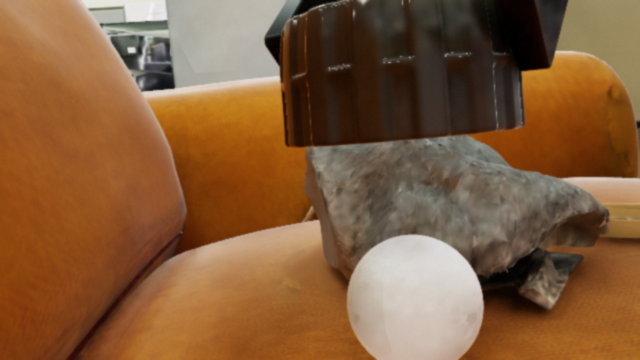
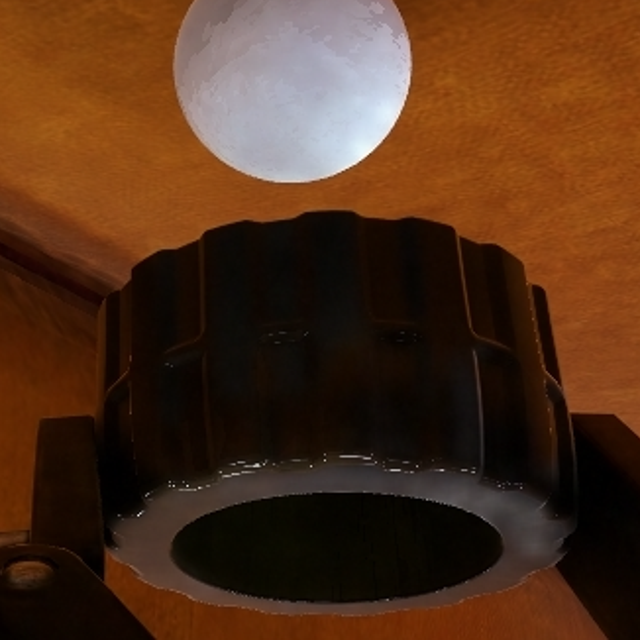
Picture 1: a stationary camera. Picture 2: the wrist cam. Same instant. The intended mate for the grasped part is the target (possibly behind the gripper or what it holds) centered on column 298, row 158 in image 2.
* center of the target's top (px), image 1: [409, 237]
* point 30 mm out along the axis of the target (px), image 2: [313, 335]

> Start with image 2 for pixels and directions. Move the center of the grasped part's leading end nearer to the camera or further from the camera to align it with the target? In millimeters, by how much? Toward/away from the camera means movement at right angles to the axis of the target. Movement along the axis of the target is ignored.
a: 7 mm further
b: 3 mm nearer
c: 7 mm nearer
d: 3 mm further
b
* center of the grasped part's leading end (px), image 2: [315, 328]
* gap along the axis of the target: 28 mm
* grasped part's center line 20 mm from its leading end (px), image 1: [395, 62]
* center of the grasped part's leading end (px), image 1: [401, 138]
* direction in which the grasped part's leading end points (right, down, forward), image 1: [0.09, 0.99, 0.09]

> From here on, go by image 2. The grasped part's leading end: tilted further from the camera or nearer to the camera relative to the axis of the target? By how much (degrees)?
1° further
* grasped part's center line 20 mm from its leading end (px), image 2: [326, 464]
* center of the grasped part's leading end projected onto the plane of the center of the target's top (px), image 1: [407, 239]
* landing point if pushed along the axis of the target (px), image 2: [302, 168]

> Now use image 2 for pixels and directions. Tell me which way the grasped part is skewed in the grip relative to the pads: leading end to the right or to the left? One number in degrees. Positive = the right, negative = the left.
3
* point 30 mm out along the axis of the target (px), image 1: [401, 129]
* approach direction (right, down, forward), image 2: [0.04, -0.81, 0.58]

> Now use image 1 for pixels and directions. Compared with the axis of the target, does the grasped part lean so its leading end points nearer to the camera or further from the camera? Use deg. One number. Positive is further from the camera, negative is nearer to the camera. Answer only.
-1
